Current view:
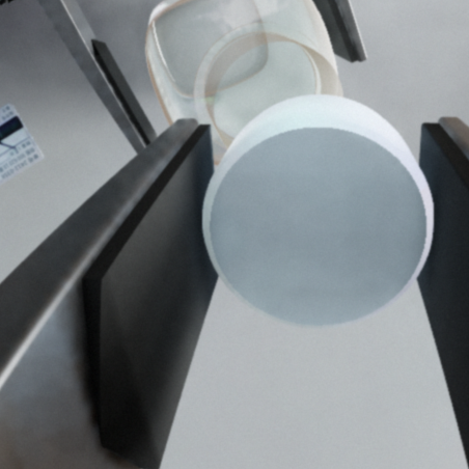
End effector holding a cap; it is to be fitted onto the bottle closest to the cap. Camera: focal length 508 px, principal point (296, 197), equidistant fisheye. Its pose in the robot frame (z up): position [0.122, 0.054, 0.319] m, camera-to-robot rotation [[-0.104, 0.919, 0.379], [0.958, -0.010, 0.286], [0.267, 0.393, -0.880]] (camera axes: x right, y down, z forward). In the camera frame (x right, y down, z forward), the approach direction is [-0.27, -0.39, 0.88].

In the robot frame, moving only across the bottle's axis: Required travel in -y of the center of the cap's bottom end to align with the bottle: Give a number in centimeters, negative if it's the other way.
0.0

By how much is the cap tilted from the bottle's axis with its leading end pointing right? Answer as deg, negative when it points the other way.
18

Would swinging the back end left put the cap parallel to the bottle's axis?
No

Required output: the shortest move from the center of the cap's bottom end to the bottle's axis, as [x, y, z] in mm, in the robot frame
[-8.6, -0.5, 0.0]

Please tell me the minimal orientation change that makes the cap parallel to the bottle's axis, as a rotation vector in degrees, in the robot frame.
[-18, 2, 0]

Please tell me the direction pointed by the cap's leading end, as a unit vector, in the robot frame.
[0.03, 0.32, -0.95]

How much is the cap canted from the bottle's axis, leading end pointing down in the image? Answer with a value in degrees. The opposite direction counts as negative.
4

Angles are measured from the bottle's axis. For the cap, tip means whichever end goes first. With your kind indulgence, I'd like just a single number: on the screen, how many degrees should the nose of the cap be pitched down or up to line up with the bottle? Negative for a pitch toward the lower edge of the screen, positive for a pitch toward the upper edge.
+4°

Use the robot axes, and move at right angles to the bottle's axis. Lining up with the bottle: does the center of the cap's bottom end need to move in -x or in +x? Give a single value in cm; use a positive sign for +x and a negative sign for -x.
-0.9

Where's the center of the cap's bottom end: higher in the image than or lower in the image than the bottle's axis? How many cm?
Lower, 0.9 cm

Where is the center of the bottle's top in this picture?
(280, 107)

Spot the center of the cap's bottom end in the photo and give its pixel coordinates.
(318, 190)

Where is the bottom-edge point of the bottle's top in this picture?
(281, 170)

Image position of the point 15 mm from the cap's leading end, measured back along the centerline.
(318, 221)

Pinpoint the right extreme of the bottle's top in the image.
(344, 103)

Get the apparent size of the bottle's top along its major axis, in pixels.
133 px

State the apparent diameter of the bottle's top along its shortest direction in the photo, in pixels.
124 px

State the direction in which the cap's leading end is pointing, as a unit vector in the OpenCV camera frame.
[0.05, -0.35, 0.94]

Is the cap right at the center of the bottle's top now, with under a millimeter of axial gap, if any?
No

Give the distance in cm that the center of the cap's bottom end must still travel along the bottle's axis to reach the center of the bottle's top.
3.2 cm

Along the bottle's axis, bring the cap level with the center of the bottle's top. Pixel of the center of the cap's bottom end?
(279, 141)
